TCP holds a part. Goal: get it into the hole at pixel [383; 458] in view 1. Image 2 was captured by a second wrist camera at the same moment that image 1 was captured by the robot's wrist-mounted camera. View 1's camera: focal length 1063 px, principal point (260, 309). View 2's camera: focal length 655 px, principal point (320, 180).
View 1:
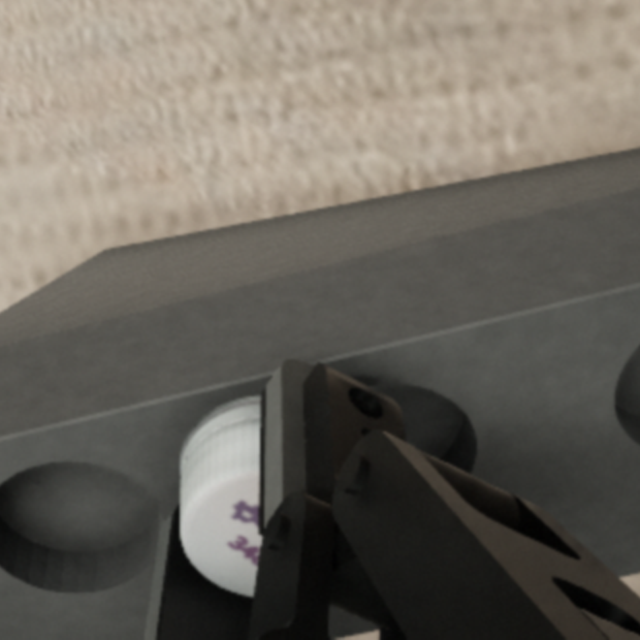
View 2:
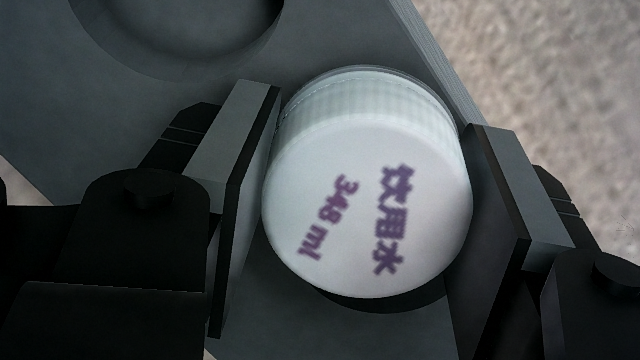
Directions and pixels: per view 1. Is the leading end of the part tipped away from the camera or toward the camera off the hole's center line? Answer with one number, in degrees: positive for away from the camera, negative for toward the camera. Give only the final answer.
1
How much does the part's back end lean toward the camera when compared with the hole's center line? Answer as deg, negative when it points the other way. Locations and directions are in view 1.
1
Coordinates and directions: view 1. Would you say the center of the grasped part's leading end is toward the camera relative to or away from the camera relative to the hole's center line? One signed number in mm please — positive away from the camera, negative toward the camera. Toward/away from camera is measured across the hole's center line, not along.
-7
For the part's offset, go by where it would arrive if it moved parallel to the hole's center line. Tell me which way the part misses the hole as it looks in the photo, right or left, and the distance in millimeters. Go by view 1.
Left, 21 millimeters
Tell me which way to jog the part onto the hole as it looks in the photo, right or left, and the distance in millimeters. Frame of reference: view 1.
Right, 21 millimeters
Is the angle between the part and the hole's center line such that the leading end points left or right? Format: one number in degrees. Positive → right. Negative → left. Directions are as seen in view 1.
4
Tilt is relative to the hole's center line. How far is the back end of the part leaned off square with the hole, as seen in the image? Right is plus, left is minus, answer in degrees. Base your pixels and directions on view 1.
-4°
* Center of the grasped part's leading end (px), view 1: (267, 464)
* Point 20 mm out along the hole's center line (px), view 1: (402, 537)
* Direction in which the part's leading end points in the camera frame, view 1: [0.01, -0.55, 0.84]
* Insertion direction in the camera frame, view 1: [-0.06, -0.55, 0.83]
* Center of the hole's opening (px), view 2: (383, 245)
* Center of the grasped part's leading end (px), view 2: (364, 155)
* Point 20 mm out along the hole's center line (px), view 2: (388, 320)
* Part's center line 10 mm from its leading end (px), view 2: (363, 183)
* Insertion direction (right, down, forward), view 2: [0.05, -0.52, 0.85]
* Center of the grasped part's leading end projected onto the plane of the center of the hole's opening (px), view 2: (364, 144)
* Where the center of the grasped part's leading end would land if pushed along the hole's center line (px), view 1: (266, 449)
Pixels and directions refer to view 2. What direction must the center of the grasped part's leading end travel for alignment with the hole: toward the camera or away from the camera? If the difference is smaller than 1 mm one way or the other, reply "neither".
Away
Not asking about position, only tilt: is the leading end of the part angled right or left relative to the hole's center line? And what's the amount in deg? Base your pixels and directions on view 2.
Right, 1°
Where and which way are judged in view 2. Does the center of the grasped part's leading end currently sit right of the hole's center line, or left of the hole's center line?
Left
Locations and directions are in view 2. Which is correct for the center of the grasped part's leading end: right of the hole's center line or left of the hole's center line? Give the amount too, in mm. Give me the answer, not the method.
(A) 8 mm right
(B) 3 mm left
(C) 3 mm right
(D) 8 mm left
B
